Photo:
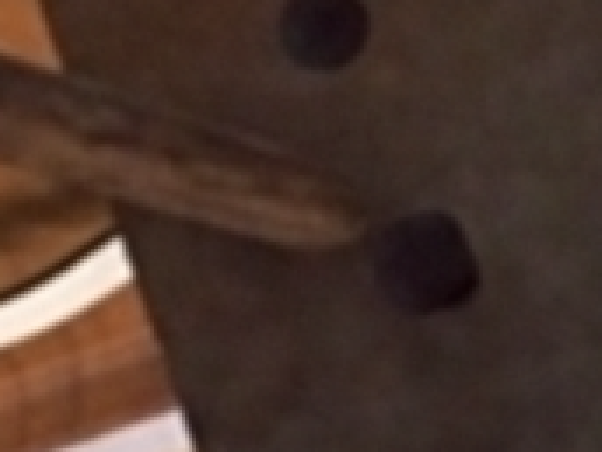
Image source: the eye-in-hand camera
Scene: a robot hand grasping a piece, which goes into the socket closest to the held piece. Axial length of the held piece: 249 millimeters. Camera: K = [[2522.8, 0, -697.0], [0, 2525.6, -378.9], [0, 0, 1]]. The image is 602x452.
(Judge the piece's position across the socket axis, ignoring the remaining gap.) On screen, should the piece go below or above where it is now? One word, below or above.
below
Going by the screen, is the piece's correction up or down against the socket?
The correction is down on the screen.
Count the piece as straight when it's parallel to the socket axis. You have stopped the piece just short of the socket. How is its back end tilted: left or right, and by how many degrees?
Left, 2°
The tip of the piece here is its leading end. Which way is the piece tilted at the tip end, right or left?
Right
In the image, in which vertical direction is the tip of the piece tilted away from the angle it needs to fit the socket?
Up
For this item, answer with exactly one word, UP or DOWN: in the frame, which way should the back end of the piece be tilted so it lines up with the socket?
UP
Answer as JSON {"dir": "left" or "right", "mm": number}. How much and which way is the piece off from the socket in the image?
{"dir": "left", "mm": 4}
